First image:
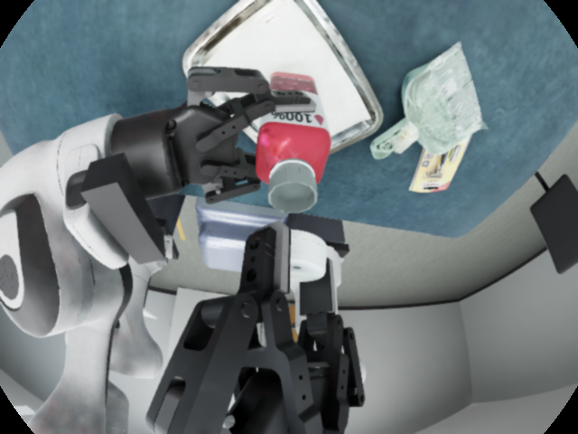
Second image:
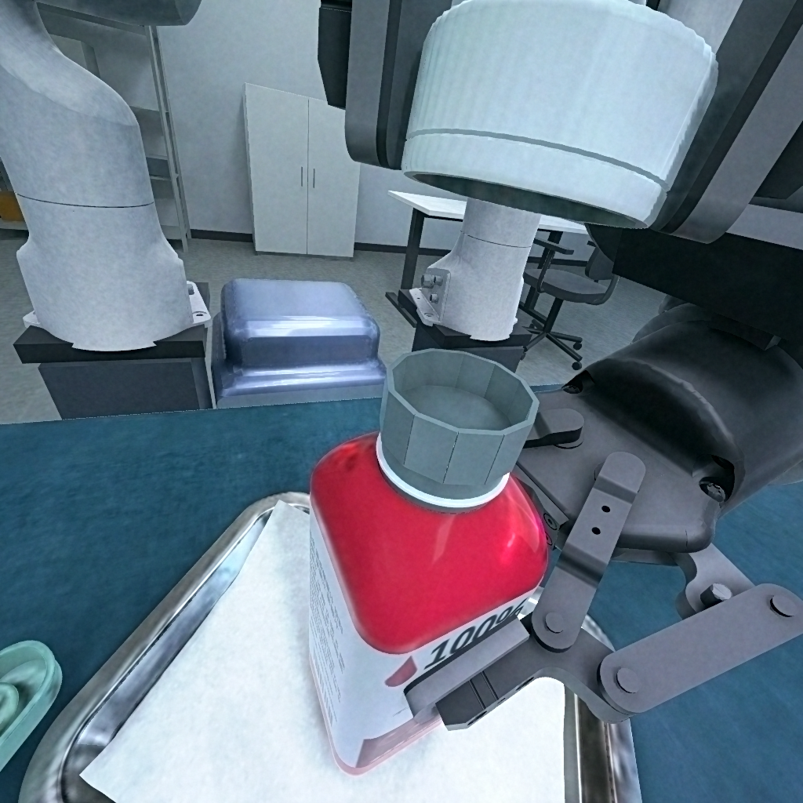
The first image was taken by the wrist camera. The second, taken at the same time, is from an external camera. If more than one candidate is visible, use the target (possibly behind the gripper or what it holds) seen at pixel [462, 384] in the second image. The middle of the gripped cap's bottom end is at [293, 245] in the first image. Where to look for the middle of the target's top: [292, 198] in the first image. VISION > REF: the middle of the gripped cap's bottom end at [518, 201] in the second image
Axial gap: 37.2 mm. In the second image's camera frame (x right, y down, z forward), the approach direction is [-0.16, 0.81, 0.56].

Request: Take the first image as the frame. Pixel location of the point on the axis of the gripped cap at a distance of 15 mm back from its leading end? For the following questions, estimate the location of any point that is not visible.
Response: [290, 268]
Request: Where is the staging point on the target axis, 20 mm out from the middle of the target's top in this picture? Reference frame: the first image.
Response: [292, 222]
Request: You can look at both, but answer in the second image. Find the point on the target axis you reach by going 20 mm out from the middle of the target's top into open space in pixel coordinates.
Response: [488, 299]
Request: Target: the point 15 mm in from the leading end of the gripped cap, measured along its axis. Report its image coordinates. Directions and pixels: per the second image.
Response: [553, 89]
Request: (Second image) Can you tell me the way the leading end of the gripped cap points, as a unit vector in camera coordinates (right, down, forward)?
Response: [-0.20, 0.87, 0.45]
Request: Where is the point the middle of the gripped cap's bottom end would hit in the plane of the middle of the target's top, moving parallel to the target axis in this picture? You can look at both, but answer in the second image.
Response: [463, 385]
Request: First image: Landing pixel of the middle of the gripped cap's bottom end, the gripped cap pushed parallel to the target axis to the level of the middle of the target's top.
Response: [292, 198]
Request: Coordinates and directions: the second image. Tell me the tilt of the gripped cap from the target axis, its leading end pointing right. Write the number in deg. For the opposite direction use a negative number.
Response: -0.6
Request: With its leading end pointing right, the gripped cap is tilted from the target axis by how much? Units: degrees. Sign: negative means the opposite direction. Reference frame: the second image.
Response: -0.6
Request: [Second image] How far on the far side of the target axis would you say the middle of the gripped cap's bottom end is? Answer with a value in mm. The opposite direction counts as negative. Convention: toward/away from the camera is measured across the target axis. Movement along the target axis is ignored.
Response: -0.3
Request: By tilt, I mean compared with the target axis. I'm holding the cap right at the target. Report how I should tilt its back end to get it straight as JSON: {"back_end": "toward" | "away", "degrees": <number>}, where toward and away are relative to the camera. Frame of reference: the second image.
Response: {"back_end": "toward", "degrees": 7.5}
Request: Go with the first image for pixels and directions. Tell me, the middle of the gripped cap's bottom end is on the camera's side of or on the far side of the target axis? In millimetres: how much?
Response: Camera's side, 0.3 mm
